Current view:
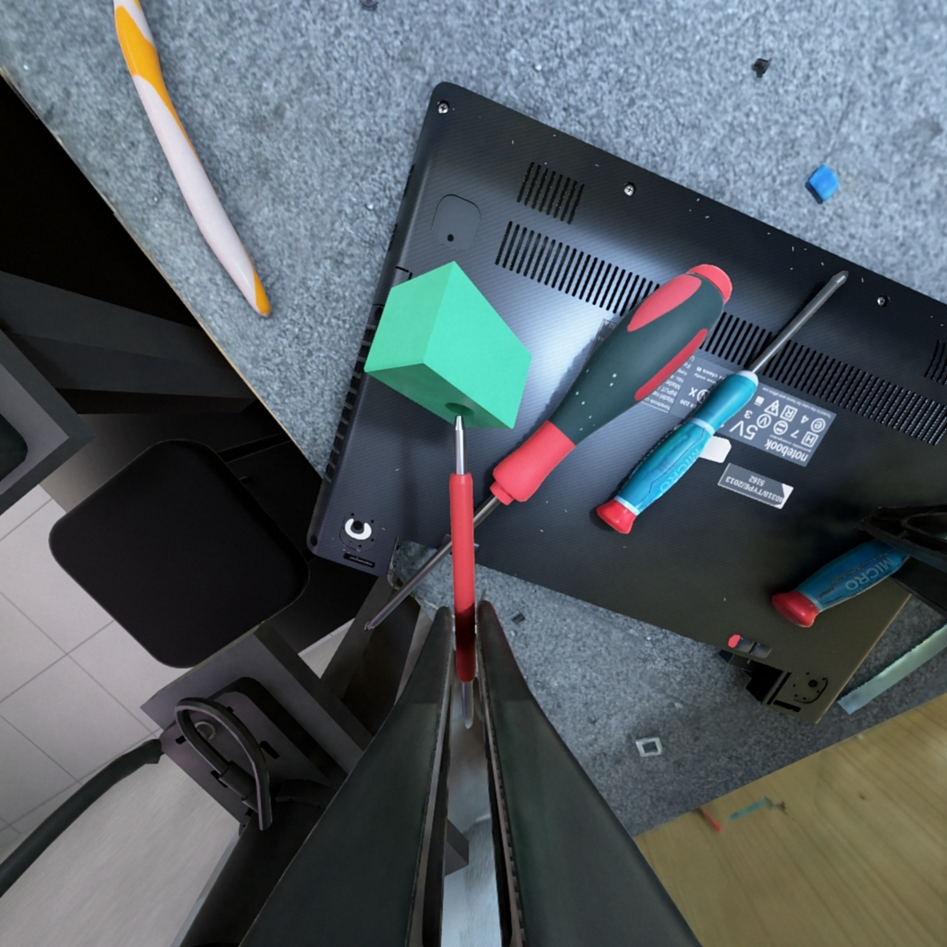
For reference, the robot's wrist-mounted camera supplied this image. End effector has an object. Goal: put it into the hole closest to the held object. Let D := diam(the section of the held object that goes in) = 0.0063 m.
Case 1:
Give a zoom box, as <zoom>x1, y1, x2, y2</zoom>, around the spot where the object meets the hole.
<zoom>380, 390, 520, 530</zoom>
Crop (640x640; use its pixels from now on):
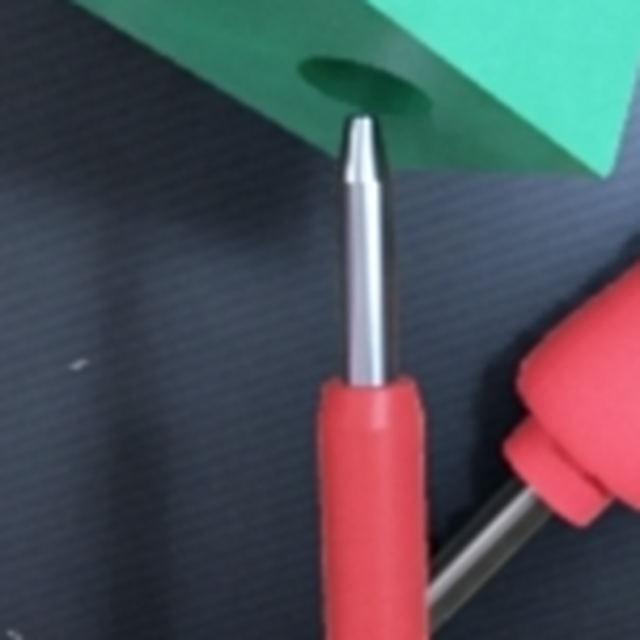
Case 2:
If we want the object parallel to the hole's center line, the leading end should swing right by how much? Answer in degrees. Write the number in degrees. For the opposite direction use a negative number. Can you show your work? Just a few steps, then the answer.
Leading end at (361, 115)
30 mm back along its center line: (375, 586)
If it were straight, that would be at (222, 593)
The difference has a component of 151.5 px right
At about 16.2 px/mm, that's 151.5 / 16.2 = 9.4 mm
Its rear end leans asin(9.4 / 30) = 18° that way, so its leading end points left
=> 18
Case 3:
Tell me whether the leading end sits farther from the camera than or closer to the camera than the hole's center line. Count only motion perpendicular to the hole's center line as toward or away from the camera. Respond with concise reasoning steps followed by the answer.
Leading end at (361, 115), hole at (365, 88)
Gap along the axis ≈ 0.6 mm
Pushed straight in, it lands at (364, 106)
Its miss has a component of 17.5 px farther from the camera
Scale that way ≈ 5.06 px/mm
Offset = 17.5 / 5.06 = 3.5 mm
=> Farther
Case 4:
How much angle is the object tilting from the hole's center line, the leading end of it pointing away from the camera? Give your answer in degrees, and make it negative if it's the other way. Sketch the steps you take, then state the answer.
If it were straight, the object would be seen about 73° from end-on
It's seen about 89° from end-on
Its rear end leans 89 - 73 = 16° farther from the camera, so its leading end points closer to the camera
=> -16
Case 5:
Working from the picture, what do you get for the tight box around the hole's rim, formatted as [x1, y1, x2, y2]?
[296, 56, 434, 117]
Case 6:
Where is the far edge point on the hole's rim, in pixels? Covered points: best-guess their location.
(359, 108)
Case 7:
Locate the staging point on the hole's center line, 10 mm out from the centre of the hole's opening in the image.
(318, 248)
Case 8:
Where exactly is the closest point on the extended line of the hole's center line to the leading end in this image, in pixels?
(362, 98)
